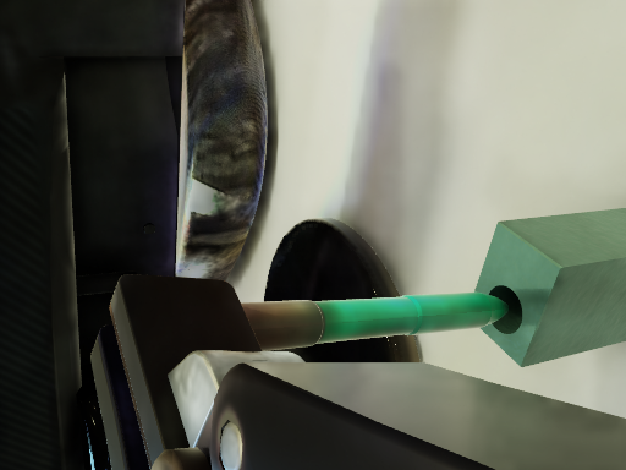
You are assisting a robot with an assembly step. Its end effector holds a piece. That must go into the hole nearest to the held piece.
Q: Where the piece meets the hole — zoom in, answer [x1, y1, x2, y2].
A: [380, 220, 560, 400]
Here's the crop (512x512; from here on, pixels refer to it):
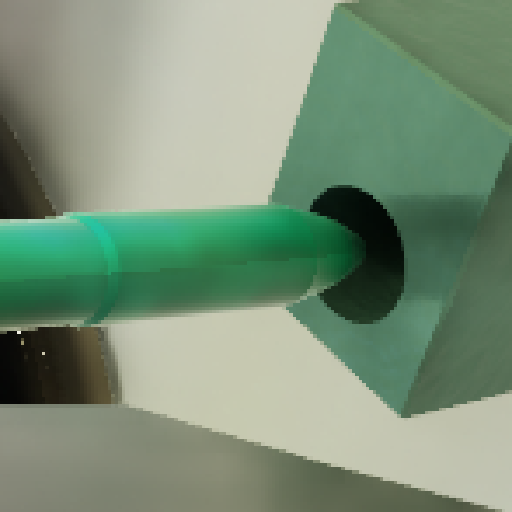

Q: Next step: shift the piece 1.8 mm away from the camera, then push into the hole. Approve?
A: Not yet. Tilt the piece's rear end 4 degrees down in the image and 13 degrees away from the camera, pivoting on its leading end. Then make that move, and guide it straight in.

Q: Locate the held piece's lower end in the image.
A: [354, 248]

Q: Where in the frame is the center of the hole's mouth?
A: [352, 254]

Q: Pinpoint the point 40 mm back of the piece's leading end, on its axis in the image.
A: [90, 269]

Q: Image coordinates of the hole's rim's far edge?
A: [305, 263]

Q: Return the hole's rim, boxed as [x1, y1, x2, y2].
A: [302, 185, 405, 324]

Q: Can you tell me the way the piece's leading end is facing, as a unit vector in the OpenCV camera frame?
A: [0.78, 0.03, 0.63]

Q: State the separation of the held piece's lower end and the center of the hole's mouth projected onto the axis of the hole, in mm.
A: 1.2 mm

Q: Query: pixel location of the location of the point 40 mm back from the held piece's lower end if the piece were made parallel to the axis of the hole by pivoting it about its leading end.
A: [29, 310]

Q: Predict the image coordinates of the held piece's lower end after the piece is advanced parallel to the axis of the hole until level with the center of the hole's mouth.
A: [363, 247]
